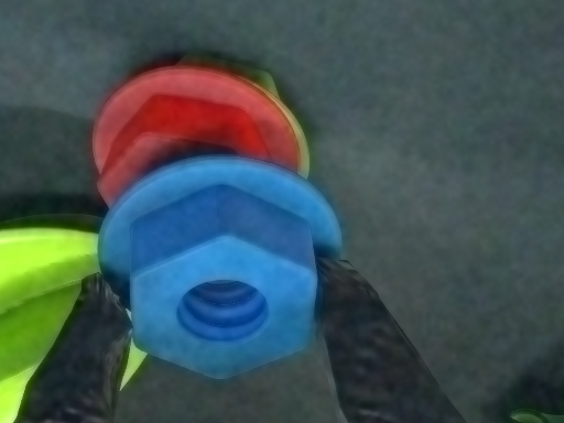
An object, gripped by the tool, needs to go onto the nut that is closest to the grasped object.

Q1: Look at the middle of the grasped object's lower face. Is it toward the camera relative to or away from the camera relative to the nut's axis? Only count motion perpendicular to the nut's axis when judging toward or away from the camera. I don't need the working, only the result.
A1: toward
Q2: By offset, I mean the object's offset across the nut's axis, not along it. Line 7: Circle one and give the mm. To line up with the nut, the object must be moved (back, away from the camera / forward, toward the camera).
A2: Back, away from the camera, 3.6 mm
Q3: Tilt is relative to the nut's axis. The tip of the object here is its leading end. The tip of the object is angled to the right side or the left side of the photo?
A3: It is angled to the left side.
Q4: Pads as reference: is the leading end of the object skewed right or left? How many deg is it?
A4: left, 1°
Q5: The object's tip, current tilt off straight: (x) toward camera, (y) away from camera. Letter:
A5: y
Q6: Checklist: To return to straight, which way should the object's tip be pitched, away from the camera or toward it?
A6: The tip should be pitched 3° toward the camera.
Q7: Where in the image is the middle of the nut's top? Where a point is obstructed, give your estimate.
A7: (181, 202)
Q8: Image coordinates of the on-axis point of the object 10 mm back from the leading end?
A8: (222, 297)
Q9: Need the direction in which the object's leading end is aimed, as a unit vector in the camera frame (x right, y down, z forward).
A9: [-0.01, -0.62, 0.79]
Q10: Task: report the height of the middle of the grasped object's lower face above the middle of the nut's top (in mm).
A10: 11.1 mm
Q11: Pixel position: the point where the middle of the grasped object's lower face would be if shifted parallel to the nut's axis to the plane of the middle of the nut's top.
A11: (230, 197)
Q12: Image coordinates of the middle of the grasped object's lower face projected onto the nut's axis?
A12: (167, 251)
